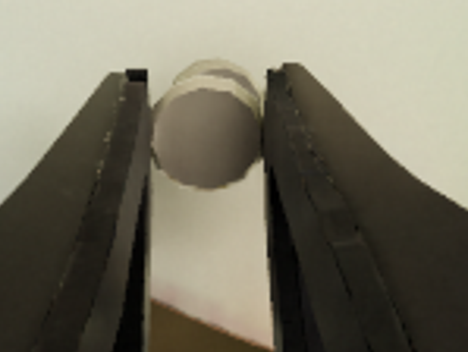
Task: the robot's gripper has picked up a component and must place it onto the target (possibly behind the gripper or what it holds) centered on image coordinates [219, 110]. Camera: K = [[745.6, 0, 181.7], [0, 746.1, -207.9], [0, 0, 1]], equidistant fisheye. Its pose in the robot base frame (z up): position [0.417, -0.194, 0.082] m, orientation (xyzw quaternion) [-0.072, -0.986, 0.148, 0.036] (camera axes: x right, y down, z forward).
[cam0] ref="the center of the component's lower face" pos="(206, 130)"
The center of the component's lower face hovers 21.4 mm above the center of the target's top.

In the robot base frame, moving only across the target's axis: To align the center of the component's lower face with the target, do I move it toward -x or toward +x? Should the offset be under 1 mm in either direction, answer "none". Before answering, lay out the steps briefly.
Move to the right ≈ 3.9 mm, along [-0.99, 0.15, 0.00]
Move toward the bottom of the picture ≈ -0.2 mm, along [0.15, 0.99, 0.00]
x: 3.9 × -0.99 + -0.2 × 0.15 = -3.9 mm
Answer: -x

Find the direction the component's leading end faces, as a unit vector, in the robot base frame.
[-0.08, -0.10, -0.99]

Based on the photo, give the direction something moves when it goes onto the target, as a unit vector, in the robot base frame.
[0.00, 0.00, -1.00]

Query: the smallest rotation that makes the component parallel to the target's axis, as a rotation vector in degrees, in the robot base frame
[6, -5, 0]

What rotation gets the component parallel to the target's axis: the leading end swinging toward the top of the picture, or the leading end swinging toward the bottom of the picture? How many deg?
Can't tell exactly from this view: somewhere between 0° and 29° down. I'd look again from closer, or from another side.
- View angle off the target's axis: 9°
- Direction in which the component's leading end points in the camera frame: [0.02, 0.19, 0.98]
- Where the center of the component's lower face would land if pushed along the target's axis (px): (195, 111)
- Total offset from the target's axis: 3.9 mm
